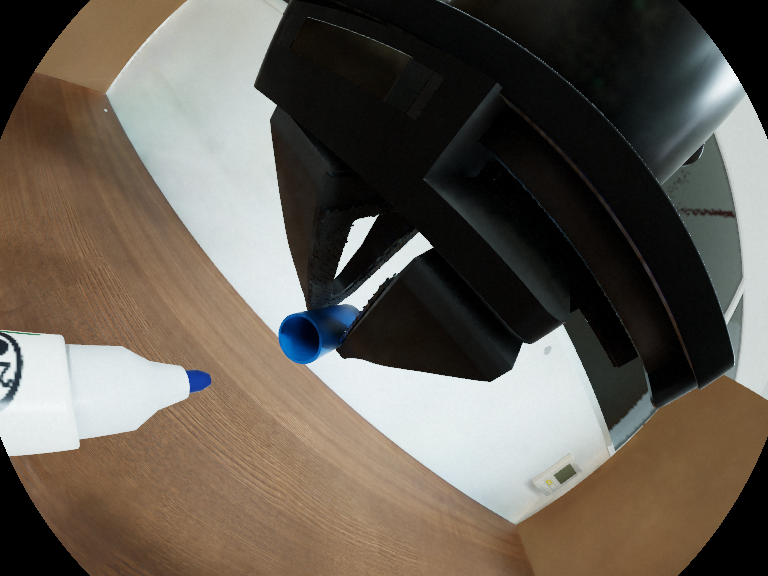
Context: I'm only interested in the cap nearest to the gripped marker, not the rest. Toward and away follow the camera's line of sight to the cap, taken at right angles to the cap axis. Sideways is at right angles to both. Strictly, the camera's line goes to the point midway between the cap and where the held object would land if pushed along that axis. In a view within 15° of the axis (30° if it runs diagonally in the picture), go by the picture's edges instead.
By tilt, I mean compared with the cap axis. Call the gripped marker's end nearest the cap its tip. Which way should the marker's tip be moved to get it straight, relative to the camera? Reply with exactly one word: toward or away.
away
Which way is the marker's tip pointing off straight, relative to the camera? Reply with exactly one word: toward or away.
toward
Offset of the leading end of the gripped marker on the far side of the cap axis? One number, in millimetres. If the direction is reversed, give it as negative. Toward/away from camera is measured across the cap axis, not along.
-0.9
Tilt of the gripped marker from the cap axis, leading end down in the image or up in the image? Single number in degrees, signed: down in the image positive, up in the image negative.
10
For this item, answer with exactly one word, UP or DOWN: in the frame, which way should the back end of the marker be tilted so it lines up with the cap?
DOWN
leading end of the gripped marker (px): (210, 378)
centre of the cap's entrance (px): (299, 339)
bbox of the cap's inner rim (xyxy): [280, 316, 319, 361]
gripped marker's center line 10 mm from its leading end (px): (164, 384)
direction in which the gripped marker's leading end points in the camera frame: [0.36, 0.11, 0.93]
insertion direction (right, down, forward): [0.25, -0.03, 0.97]
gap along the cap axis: 35.8 mm
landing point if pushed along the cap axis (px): (303, 342)
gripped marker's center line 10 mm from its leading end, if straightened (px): (169, 394)
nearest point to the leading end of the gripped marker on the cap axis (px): (205, 372)
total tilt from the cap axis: 11°
